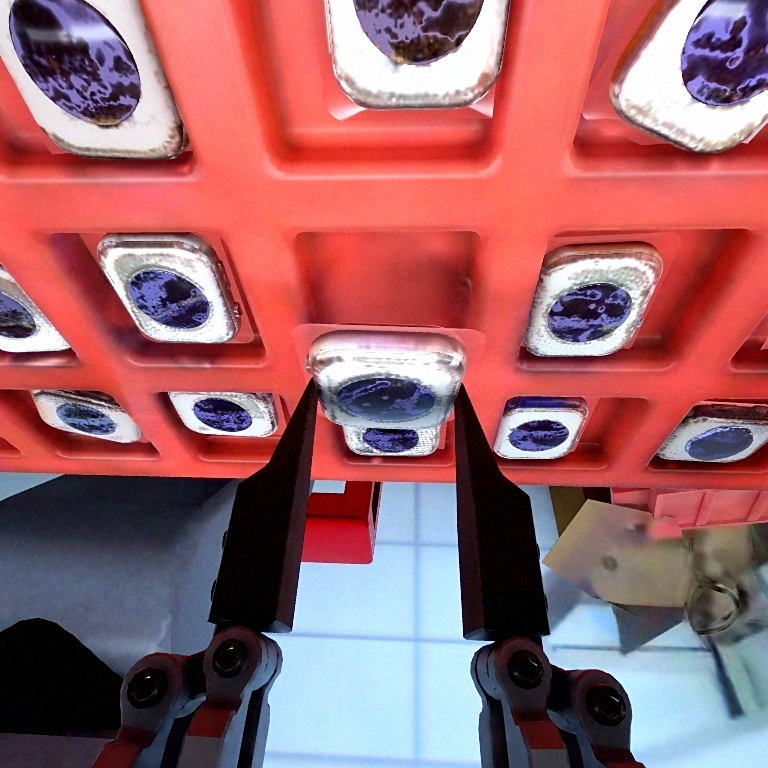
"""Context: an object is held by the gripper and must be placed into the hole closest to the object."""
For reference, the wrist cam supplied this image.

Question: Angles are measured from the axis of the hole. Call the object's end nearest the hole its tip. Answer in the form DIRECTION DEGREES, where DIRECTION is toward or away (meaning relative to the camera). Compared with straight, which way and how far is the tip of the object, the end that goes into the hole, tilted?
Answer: toward 11

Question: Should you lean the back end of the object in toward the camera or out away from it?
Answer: toward

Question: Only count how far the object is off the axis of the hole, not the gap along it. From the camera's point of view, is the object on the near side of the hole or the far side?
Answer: The near side.

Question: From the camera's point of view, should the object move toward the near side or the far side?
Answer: Toward the far side.

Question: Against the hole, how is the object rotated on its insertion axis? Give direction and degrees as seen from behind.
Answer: Clockwise 4°

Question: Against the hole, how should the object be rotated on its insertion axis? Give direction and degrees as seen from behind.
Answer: Anticlockwise 4°

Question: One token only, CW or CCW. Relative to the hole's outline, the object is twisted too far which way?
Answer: CW
